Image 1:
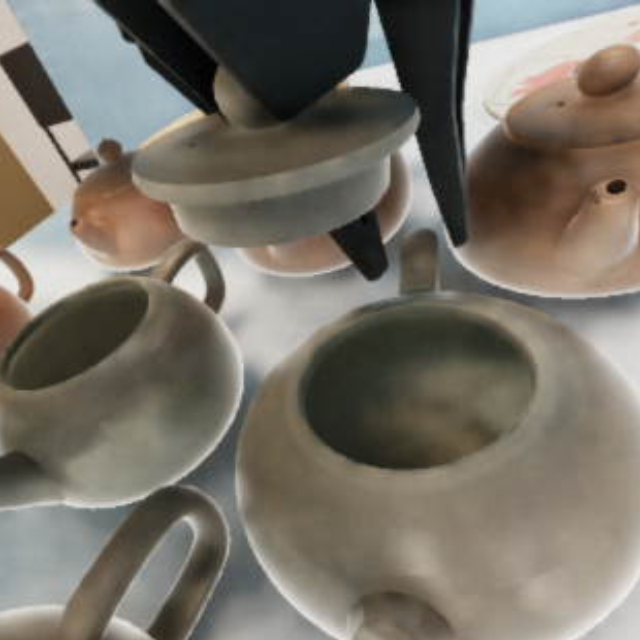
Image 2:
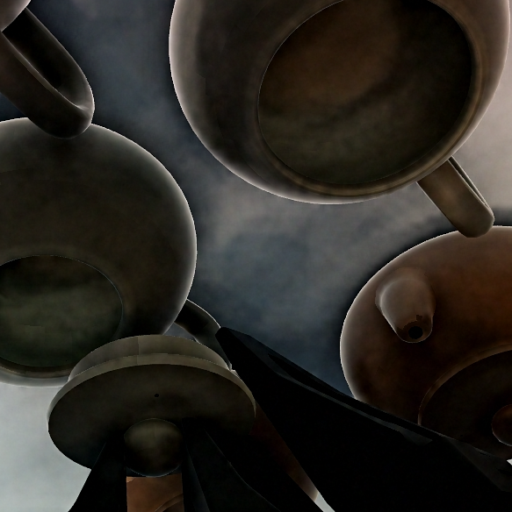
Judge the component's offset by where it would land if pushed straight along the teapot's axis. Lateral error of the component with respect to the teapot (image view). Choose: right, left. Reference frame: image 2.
Right
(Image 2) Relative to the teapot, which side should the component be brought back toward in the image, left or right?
Left
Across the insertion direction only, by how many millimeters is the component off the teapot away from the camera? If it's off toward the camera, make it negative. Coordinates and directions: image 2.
-6.0 mm
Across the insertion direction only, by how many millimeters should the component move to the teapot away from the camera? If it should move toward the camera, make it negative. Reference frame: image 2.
+6.0 mm
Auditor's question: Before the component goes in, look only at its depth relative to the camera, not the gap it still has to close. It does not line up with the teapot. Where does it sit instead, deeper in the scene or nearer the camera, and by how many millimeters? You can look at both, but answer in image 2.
Nearer the camera, 6.0 mm
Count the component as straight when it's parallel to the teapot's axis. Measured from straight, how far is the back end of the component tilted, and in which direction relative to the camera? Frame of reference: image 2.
7.6°, away from the camera
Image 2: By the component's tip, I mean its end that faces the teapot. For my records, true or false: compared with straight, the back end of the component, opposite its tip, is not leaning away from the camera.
False
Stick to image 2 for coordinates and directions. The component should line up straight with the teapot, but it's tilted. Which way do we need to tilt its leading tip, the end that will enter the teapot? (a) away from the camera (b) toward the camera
a
